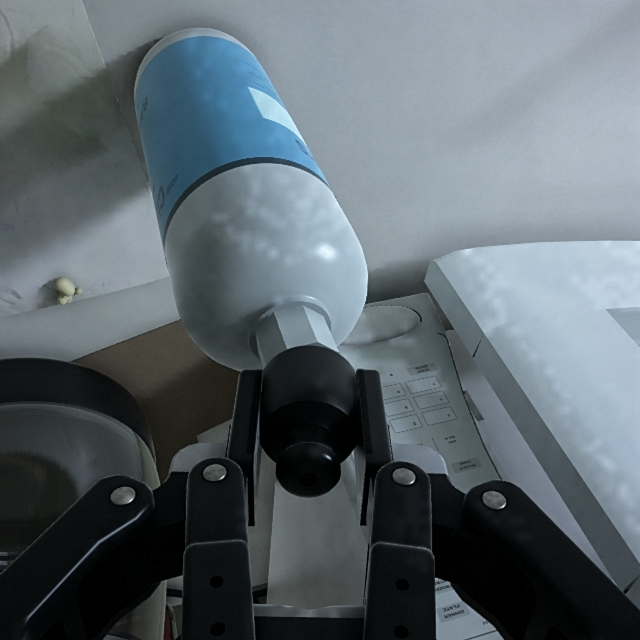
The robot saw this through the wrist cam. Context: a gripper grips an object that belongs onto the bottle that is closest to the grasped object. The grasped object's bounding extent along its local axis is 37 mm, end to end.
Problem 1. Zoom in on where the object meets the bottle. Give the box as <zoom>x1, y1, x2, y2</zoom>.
<zoom>200, 280, 440, 520</zoom>
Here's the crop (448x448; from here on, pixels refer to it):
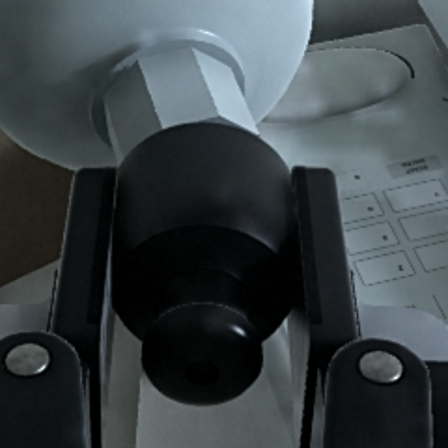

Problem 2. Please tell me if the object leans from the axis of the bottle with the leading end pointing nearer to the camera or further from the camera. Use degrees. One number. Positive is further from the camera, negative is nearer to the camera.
14

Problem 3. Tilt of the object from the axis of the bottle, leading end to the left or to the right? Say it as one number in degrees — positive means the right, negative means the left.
13

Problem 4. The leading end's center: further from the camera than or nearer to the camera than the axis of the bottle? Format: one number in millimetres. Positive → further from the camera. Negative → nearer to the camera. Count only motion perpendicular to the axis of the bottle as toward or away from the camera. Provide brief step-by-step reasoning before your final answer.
Leading end at (203, 193), bottle at (195, 170)
Gap along the axis ≈ 4.8 mm
Pushed straight on, it lands at (194, 170)
Its miss has a component of 0.1 px further from the camera
Scale that way ≈ 4.32 px/mm
Offset = 0.1 / 4.32 = 0.0 mm
=> 0.0

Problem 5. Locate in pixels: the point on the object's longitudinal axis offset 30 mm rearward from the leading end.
(202, 335)

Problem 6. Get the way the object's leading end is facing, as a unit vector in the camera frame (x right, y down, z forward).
[-0.01, -0.54, 0.84]

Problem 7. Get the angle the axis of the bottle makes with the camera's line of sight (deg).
49°

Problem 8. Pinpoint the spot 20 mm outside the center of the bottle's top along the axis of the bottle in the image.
(232, 269)
